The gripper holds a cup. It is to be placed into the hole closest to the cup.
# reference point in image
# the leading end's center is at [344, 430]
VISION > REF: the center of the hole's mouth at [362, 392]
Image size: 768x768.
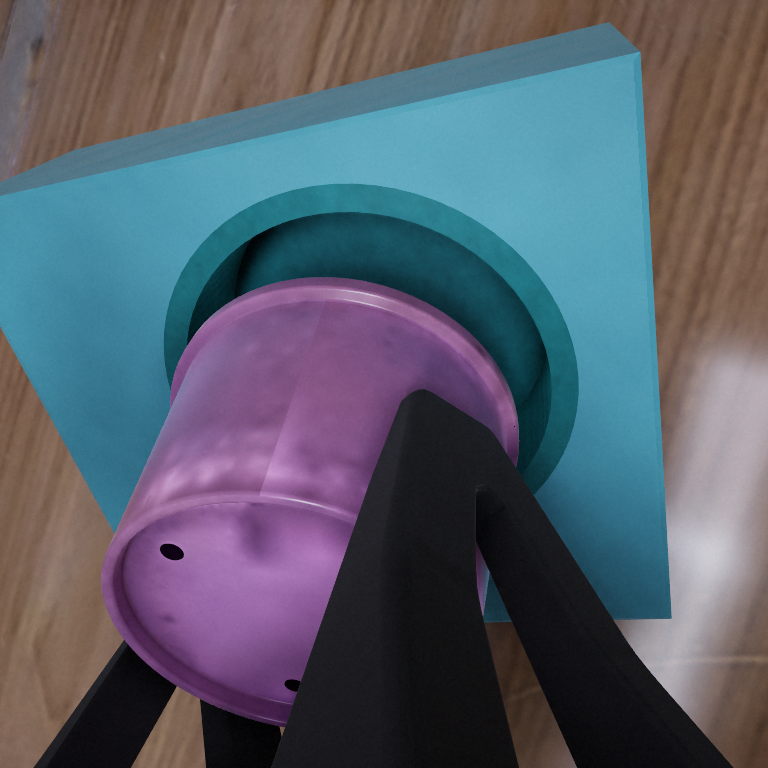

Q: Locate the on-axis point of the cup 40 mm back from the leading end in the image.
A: [287, 626]
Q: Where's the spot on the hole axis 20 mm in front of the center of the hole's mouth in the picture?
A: [336, 461]
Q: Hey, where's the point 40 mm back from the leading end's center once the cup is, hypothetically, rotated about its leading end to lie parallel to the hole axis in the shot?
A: [274, 609]
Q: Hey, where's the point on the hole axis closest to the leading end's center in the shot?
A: [356, 408]
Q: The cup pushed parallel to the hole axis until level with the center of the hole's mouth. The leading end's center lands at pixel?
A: [350, 414]
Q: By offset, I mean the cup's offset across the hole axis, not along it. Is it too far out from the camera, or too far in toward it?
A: Too far out from the camera, 5.5 mm.
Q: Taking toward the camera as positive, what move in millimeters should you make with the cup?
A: 5.5 mm
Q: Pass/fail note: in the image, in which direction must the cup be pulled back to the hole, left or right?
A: Right
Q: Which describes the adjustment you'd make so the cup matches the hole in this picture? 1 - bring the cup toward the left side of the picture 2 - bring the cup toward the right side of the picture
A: 2
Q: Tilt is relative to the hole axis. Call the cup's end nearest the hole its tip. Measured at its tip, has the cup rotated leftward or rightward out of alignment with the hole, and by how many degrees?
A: Leftward, 3.5°
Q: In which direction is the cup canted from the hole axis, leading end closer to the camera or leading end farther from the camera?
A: Closer
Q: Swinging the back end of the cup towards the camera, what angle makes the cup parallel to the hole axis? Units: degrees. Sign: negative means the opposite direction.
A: +3.4
